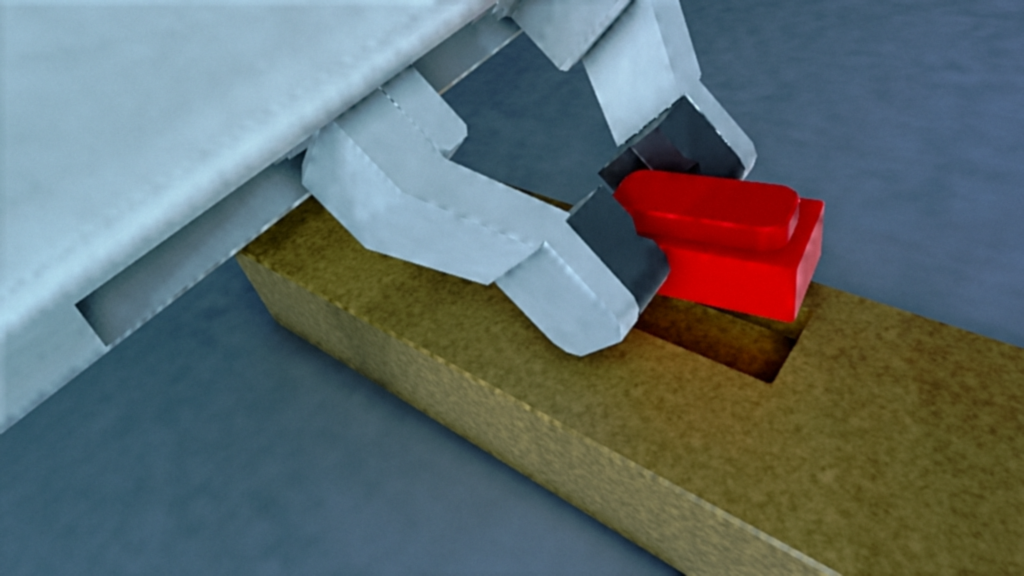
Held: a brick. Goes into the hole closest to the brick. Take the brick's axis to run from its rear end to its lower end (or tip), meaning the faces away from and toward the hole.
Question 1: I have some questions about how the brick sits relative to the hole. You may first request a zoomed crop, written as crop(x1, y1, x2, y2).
crop(510, 80, 950, 520)
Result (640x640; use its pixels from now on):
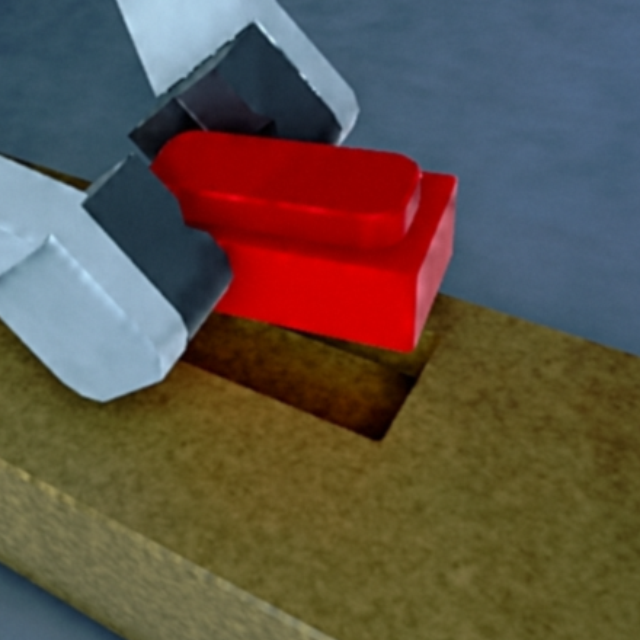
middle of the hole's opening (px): [273, 335]
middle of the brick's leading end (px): [282, 272]
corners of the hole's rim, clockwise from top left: [189, 249], [443, 336], [380, 443], [117, 334]
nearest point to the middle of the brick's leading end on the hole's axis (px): [275, 268]
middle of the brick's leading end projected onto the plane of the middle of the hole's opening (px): [280, 338]
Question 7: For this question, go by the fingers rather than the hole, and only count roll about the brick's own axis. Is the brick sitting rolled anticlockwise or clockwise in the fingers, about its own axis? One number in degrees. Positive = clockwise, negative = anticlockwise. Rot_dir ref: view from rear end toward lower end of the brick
-6.4
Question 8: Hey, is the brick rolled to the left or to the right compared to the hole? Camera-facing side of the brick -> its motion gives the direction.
right
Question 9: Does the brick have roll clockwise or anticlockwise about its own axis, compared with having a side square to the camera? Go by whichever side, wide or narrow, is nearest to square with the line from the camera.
clockwise
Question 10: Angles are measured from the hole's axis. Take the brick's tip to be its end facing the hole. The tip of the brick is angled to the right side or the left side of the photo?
It is angled to the right side.
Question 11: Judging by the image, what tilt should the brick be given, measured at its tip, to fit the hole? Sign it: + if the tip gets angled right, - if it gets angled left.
-4.2°
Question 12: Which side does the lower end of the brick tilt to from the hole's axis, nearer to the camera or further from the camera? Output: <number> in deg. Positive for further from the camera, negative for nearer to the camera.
-1.1
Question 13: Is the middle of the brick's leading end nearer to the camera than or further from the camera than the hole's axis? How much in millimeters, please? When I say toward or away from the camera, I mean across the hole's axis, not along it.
0.5 mm nearer
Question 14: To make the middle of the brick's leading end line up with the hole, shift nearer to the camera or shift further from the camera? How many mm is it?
0.5 mm further
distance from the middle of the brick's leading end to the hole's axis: 0.9 mm
